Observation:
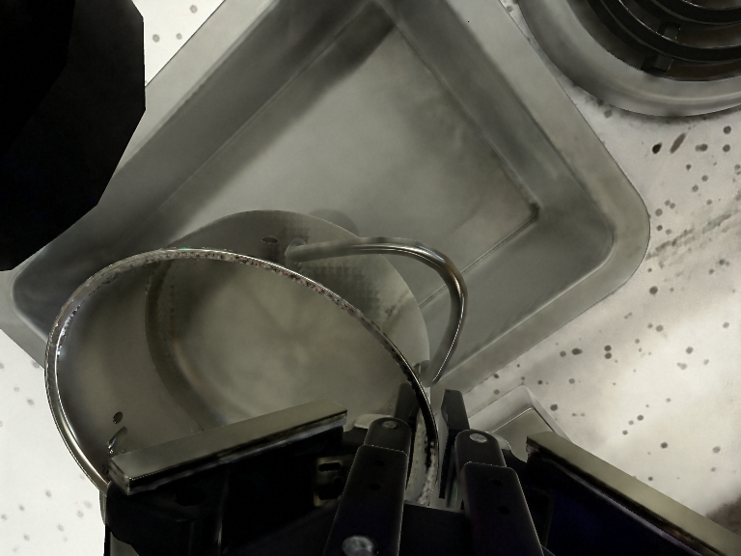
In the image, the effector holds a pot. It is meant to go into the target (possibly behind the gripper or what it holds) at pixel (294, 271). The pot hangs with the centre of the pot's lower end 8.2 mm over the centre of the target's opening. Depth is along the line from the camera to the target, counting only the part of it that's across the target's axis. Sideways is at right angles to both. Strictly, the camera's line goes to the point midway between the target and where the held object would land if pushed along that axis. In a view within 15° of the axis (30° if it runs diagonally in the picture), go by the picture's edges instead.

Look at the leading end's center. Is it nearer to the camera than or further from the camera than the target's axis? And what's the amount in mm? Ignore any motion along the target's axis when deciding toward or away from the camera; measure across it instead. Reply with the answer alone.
Further, 22.5 mm

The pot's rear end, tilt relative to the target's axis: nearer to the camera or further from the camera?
Further

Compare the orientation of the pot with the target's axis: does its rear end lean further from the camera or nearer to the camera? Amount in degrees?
Further, 10°

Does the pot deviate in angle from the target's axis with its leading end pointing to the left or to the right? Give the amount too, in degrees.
Right, 1°

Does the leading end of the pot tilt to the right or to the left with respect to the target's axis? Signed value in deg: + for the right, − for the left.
1
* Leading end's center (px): (293, 336)
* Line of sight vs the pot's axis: 37°
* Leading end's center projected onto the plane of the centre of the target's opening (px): (297, 328)
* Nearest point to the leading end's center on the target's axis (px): (290, 277)
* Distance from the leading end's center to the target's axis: 26.5 mm
